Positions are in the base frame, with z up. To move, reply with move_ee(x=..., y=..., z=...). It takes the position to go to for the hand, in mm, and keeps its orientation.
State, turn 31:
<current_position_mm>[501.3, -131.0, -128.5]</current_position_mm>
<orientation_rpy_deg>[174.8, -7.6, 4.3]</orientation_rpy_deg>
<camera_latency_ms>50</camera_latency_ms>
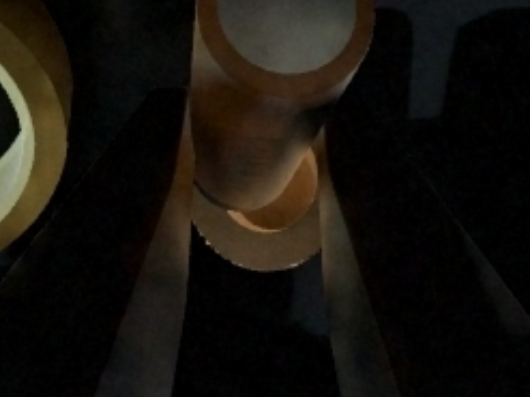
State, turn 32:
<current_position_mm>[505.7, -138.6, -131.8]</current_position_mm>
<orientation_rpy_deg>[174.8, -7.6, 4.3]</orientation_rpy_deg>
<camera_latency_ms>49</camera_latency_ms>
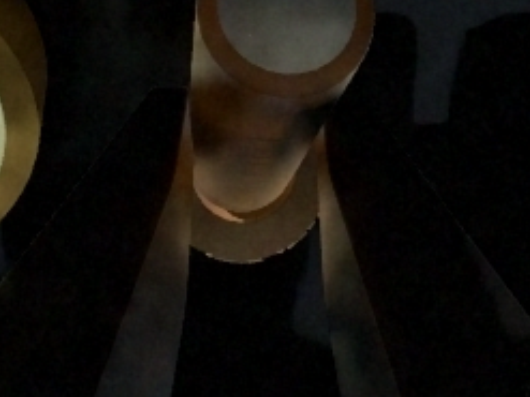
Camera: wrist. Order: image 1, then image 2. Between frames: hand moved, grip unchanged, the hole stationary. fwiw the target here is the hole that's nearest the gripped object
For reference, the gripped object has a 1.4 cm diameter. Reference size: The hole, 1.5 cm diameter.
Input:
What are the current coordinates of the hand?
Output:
[505.7, -138.6, -131.8]
